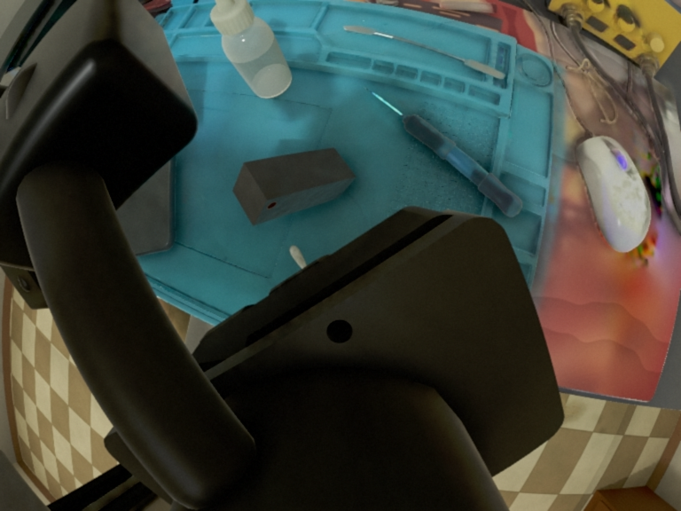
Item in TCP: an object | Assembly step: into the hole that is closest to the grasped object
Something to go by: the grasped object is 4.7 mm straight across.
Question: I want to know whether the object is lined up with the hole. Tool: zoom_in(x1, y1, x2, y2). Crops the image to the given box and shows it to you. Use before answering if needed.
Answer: zoom_in(240, 200, 340, 300)
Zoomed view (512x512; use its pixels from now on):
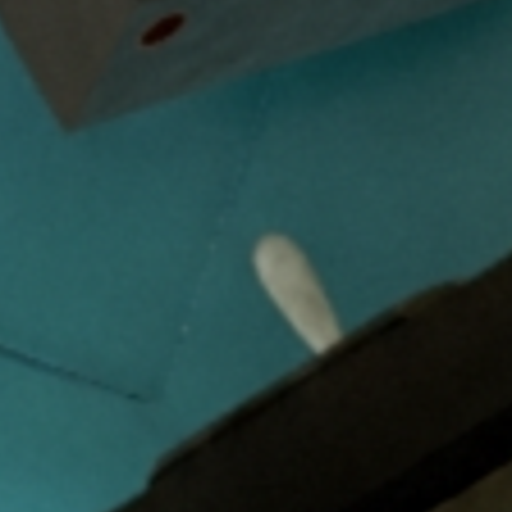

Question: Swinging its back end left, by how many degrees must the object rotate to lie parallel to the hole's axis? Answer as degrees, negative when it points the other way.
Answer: -2

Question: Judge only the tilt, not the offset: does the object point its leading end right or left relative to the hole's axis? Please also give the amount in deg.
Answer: 2° right

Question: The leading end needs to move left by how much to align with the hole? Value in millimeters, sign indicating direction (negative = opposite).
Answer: -2.6

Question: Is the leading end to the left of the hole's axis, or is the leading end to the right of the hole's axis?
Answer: Left

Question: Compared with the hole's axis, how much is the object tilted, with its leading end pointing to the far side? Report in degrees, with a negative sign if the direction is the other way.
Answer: 0

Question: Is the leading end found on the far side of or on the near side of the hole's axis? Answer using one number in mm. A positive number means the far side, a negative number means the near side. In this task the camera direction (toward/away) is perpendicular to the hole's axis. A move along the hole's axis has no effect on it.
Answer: 1.6

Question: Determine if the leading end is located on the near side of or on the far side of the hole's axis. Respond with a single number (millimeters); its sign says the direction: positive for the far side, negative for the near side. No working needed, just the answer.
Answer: 1.6
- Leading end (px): [264, 237]
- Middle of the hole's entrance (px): [162, 30]
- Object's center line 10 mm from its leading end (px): [315, 321]
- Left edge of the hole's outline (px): [139, 44]
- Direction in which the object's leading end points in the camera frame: [-0.53, -0.84, 0.15]
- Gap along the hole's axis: 24.0 mm
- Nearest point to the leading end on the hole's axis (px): [284, 219]
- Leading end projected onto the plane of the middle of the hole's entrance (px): [144, 48]
